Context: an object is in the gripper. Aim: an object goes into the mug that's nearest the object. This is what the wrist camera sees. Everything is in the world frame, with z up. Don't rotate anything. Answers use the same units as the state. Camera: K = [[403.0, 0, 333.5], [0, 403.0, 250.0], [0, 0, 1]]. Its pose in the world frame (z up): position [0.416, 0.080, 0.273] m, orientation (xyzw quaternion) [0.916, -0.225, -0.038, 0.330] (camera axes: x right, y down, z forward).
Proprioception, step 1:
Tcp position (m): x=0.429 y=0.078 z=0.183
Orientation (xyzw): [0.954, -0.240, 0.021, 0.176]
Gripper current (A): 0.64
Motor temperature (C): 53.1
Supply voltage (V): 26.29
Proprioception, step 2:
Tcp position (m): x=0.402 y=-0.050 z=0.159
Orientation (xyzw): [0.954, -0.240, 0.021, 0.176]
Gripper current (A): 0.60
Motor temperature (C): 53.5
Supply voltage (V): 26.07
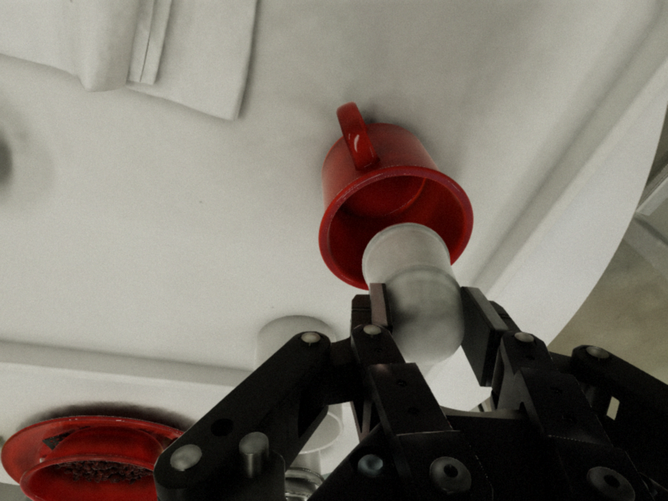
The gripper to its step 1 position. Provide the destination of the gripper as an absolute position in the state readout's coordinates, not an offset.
x=0.429 y=0.078 z=0.183

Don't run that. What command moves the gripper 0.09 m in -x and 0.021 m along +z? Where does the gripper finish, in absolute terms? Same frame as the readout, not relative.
x=0.312 y=-0.050 z=0.180
